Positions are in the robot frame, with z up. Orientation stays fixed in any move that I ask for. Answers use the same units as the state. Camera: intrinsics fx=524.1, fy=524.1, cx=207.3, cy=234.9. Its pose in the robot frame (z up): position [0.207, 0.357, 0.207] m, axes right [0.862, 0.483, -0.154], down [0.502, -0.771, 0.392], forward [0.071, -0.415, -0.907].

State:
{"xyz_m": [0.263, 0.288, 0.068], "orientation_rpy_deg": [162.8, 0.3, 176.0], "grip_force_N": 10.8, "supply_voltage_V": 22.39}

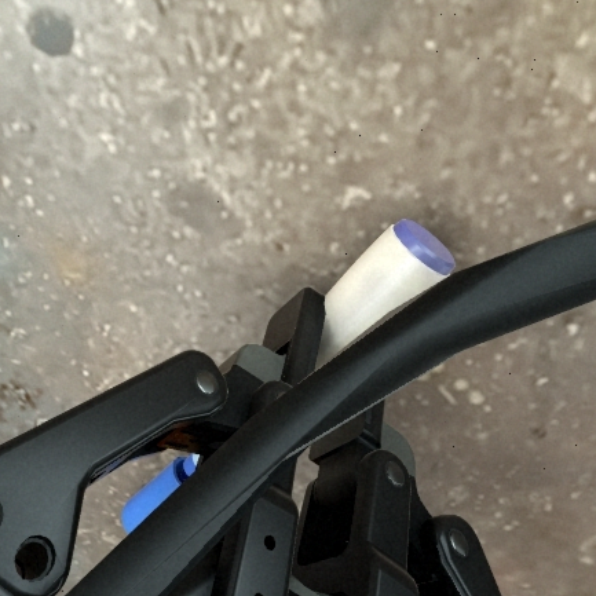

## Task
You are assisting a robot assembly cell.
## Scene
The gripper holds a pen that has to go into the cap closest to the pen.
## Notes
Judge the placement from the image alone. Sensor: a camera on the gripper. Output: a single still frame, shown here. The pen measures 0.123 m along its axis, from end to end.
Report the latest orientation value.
[162.8, 0.3, 176.0]
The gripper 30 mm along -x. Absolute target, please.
[0.233, 0.288, 0.068]
